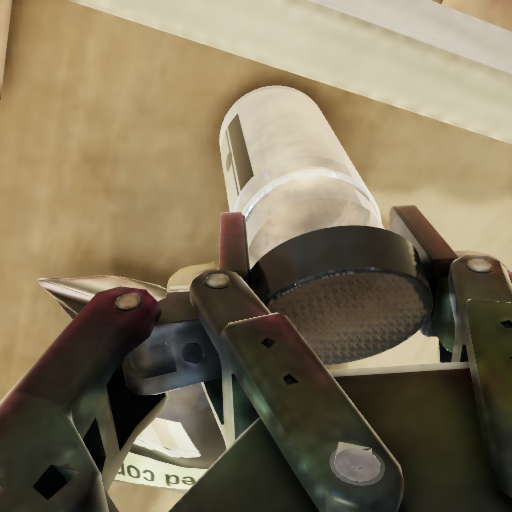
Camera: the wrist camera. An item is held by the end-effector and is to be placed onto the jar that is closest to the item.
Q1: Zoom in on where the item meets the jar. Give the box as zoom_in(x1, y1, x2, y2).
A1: zoom_in(200, 110, 510, 420)
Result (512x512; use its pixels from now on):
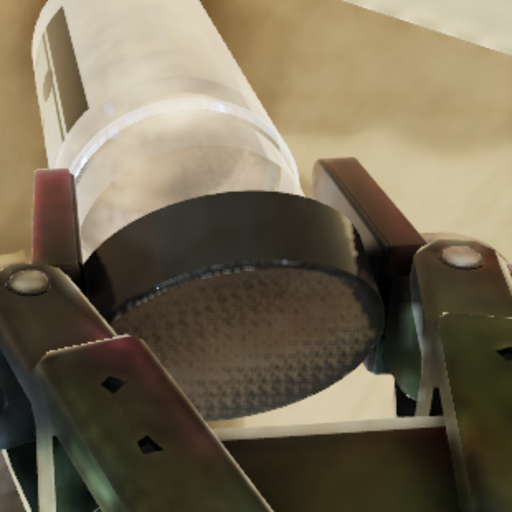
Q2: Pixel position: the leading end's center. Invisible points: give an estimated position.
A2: x=217, y=283
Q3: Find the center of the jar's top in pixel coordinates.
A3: x=195, y=252
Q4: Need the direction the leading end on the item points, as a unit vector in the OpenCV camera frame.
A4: [-0.10, -0.79, 0.60]
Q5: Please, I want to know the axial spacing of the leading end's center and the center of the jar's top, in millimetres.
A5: 10 mm
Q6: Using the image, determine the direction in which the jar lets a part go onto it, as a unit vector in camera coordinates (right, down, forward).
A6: [-0.10, -0.55, 0.83]
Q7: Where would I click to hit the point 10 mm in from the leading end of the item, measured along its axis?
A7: x=229, y=339
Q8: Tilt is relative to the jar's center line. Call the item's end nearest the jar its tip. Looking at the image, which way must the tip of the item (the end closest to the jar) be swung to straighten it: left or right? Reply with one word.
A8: left
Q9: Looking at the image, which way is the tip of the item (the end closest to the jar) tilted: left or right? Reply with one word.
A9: right
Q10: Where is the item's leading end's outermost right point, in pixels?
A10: x=363, y=247
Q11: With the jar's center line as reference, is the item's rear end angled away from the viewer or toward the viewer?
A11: Away
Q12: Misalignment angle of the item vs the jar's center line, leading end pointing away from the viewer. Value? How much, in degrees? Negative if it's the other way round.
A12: -18.6
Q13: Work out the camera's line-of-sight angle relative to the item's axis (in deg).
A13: 57.0°
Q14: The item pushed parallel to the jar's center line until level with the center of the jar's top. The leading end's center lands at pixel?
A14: x=204, y=246
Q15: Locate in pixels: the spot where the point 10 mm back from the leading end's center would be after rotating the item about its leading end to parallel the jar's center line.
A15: x=231, y=324
